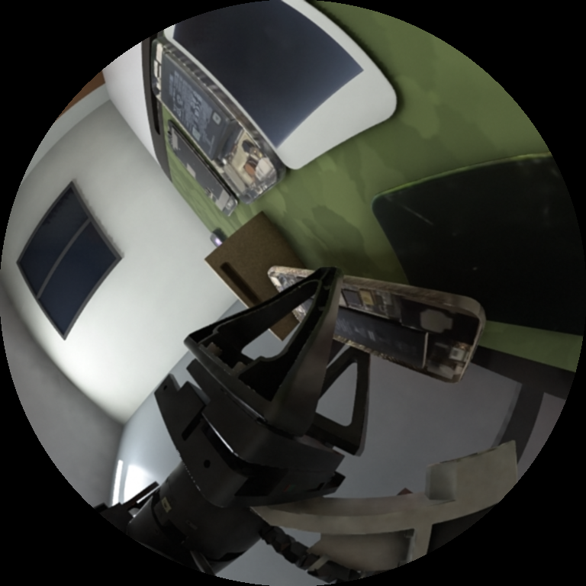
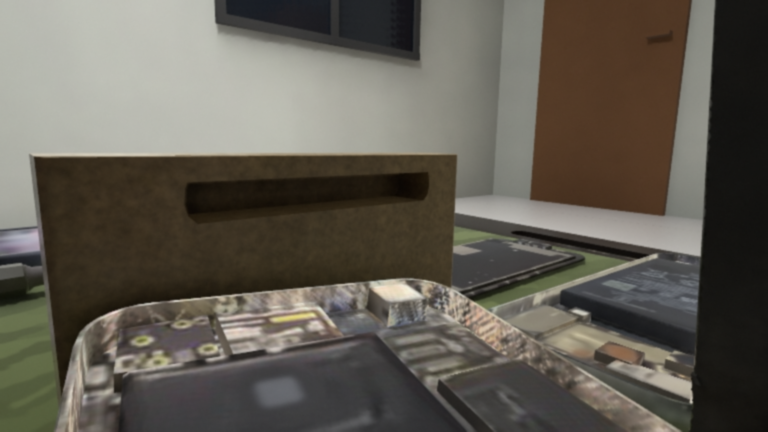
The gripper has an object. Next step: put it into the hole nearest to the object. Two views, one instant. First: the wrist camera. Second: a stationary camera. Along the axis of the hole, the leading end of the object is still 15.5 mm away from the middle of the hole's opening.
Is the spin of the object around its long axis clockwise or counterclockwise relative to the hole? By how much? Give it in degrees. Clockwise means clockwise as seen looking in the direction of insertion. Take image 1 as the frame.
Clockwise, 2.7°
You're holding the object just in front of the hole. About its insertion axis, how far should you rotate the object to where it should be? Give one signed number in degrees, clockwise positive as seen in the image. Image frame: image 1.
-2.7°
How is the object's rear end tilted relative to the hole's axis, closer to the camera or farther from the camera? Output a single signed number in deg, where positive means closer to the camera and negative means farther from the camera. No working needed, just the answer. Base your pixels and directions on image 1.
-12.9
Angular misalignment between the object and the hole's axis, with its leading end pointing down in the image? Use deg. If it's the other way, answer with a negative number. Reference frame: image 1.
-0.6
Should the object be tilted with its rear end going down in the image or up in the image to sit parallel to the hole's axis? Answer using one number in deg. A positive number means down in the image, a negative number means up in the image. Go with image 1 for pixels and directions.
-0.6
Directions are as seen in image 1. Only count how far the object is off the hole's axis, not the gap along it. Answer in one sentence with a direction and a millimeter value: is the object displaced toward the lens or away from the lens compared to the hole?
It is displaced 27 mm away from the lens.
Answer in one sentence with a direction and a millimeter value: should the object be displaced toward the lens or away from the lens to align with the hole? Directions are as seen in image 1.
It should be displaced 27 mm toward the lens.
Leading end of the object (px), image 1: [286, 297]
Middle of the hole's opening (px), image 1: [249, 293]
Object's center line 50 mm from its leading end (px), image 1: [333, 312]
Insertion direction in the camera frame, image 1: [-0.45, -0.10, 0.89]
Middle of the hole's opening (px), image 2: [332, 193]
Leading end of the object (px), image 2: [289, 302]
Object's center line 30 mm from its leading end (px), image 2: [358, 394]
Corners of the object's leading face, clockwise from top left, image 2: [117, 303], [413, 275], [409, 300], [118, 338]
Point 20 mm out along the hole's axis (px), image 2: [387, 202]
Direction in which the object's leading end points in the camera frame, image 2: [-0.48, -0.25, 0.84]
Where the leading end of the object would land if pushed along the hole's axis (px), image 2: [254, 282]
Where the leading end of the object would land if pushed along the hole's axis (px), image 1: [279, 295]
